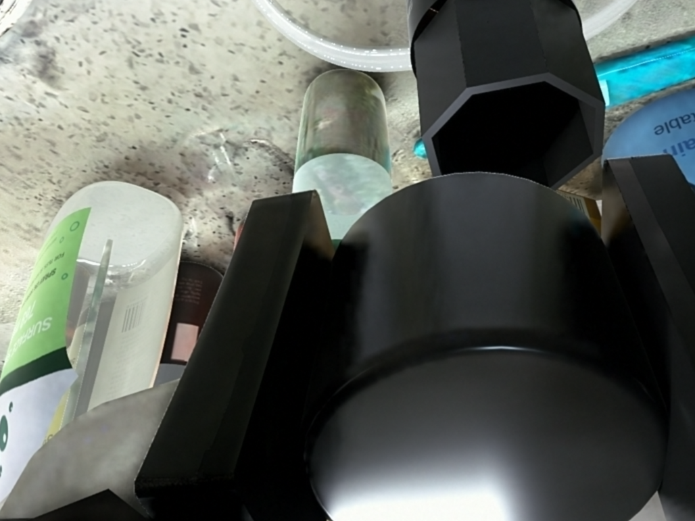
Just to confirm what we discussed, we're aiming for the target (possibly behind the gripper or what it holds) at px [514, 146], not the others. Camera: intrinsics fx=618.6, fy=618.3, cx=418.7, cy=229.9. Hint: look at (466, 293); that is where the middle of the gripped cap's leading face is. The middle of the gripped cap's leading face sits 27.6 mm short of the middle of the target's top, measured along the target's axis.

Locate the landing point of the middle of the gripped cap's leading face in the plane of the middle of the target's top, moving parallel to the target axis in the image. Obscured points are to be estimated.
(448, 130)

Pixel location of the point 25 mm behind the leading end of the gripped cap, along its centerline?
(479, 472)

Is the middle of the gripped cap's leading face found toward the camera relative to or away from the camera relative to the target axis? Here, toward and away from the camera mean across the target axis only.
toward

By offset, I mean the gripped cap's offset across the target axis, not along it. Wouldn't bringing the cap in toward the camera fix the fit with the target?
No

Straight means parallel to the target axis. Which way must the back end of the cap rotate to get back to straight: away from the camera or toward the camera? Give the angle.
Away from the camera, 22°

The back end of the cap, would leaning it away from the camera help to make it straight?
Yes

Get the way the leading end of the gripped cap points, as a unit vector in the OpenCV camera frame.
[0.02, -0.55, 0.84]

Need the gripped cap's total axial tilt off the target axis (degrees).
22 degrees

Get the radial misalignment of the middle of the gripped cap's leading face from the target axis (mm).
11.3 mm
